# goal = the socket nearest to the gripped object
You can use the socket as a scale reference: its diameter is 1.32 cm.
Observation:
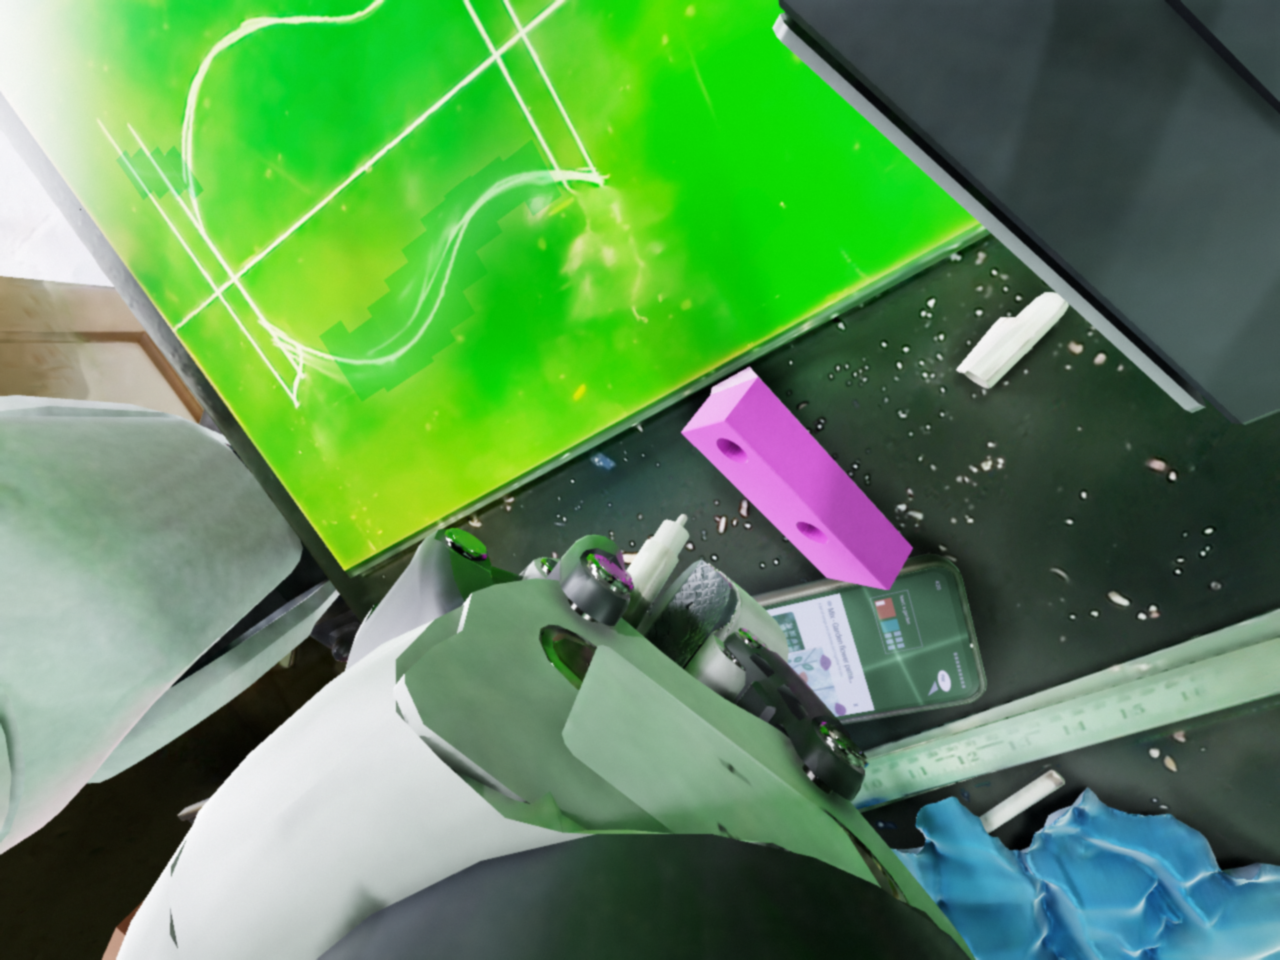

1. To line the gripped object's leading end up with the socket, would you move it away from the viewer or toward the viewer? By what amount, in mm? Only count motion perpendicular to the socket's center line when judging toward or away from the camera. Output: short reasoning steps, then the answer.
Leading end at [685, 515], socket at [732, 451]
Gap along the axis ≈ 29.9 mm
Pushed straight in, it lands at [734, 449]
Its miss has a component of 2.7 px toward the viewer
Scale that way ≈ 1.21 px/mm
Offset = 2.7 / 1.21 = 2.2 mm
Final answer: 2.2 mm away
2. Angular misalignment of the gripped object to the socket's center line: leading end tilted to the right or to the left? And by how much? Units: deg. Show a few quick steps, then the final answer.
Leading end at [685, 515]
30 mm back along its center line: [637, 589]
If it were straight, that would be at [631, 587]
The difference has a component of 6.2 px to the right
At about 3.21 px/mm, that's 6.2 / 3.21 = 1.9 mm
Its rear end leans asin(1.9 / 30) = 4° that way, so its leading end points to the left
Final answer: 4 deg left
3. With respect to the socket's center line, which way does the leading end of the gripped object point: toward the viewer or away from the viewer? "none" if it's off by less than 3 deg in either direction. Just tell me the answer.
Away
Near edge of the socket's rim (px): [736, 444]
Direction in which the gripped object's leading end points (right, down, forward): [0.53, -0.74, 0.41]
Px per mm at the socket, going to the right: 2.8
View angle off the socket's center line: 65 deg
